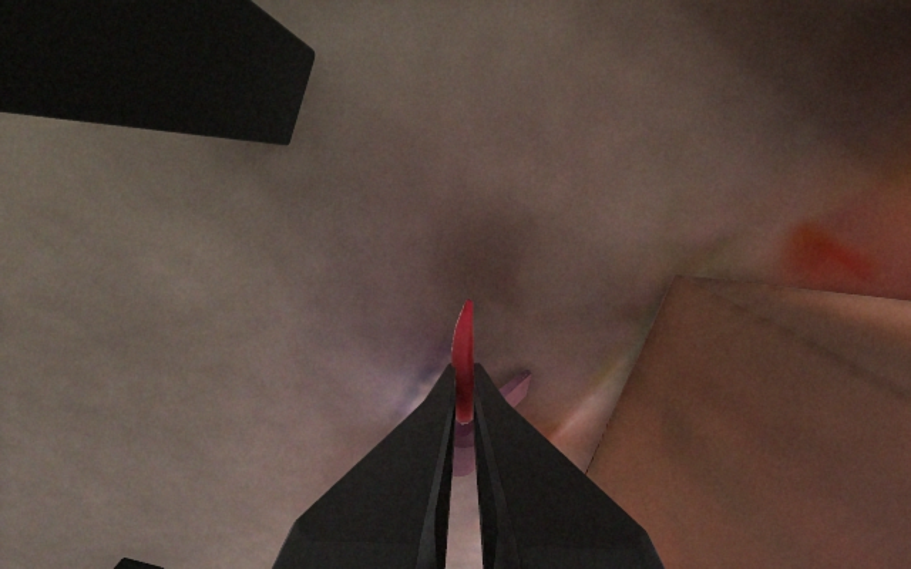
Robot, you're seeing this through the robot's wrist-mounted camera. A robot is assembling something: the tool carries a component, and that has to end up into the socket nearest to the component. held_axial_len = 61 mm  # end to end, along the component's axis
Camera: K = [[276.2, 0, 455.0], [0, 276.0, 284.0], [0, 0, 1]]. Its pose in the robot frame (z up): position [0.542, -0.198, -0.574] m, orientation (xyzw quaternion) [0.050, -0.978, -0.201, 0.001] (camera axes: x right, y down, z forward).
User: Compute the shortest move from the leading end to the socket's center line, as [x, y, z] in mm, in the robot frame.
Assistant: [0.2, 0.0, -5.1]
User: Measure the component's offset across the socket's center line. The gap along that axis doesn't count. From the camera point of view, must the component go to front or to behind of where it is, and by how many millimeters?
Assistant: To behind, 5 mm
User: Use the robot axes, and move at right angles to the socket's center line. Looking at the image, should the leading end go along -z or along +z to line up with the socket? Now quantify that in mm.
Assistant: -z, 5 mm
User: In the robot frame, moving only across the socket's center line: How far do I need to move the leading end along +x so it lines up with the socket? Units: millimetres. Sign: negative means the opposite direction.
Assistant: 0
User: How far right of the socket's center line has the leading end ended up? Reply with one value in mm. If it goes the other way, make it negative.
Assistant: 1
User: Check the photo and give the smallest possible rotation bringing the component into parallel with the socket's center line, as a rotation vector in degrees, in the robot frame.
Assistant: [3, 0, -6]
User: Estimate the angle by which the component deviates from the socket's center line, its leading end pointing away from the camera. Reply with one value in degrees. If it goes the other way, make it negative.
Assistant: 4
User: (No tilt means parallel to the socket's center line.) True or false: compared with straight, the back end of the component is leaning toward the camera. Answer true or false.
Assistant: true
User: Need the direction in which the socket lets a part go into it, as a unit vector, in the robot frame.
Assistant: [0.00, 1.00, 0.00]
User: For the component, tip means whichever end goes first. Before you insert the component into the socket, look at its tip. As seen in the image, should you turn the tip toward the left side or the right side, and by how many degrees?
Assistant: The left side, 6 degrees
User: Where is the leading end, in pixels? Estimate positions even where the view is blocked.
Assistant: (464, 420)
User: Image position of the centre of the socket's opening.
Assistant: (461, 426)
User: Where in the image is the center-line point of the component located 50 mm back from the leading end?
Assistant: (463, 325)
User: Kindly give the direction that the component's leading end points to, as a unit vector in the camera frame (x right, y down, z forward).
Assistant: [0.01, 0.90, 0.44]
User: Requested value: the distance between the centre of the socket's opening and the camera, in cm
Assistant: 14.6 cm
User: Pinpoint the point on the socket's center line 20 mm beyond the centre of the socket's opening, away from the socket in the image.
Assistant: (466, 394)
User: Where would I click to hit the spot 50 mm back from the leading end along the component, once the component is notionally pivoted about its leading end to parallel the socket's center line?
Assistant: (479, 322)
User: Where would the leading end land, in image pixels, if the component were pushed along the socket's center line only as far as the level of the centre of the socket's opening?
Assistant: (461, 436)
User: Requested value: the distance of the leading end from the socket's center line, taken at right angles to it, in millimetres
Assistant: 5 mm
